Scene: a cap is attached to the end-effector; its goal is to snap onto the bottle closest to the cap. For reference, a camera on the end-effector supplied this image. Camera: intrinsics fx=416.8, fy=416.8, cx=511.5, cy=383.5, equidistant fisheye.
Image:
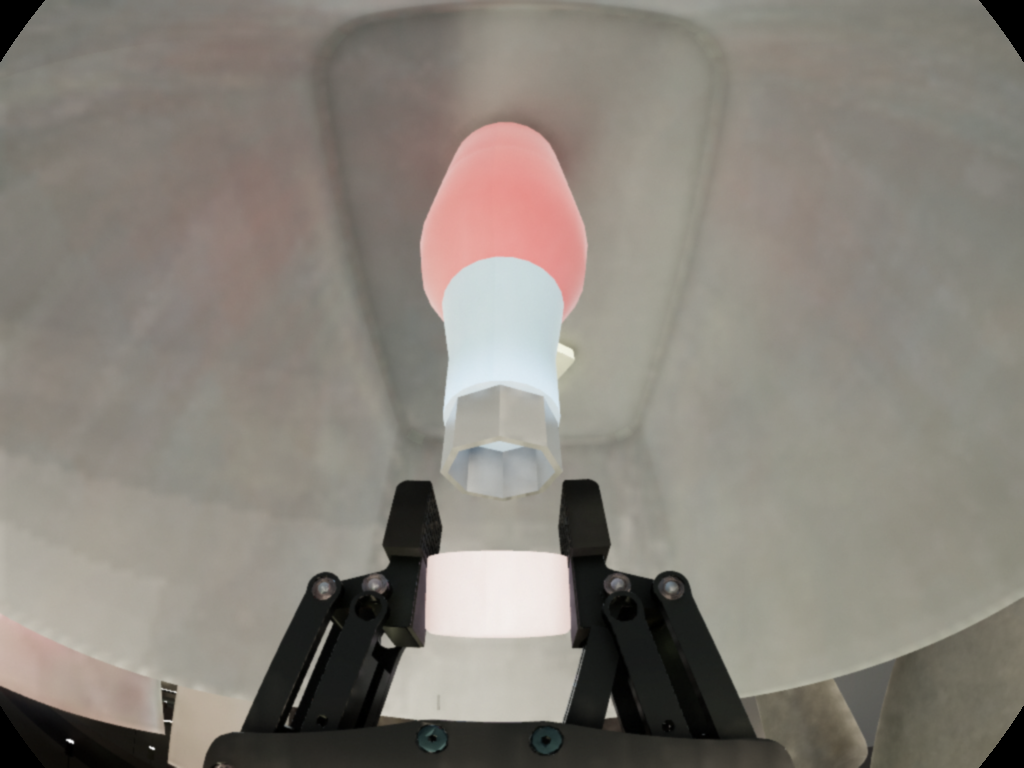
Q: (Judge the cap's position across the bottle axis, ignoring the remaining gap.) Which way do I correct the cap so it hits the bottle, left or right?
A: right
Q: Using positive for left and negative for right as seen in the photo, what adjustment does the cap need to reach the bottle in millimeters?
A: -0.6 mm
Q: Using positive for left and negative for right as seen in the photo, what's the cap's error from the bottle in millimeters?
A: +0.6 mm
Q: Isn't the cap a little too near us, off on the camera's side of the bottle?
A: No
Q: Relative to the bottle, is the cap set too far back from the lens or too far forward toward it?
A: Too far back from the lens, 14.4 mm.
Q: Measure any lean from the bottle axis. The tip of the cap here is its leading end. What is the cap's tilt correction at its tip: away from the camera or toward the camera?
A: The tip needs 12° away from the camera.
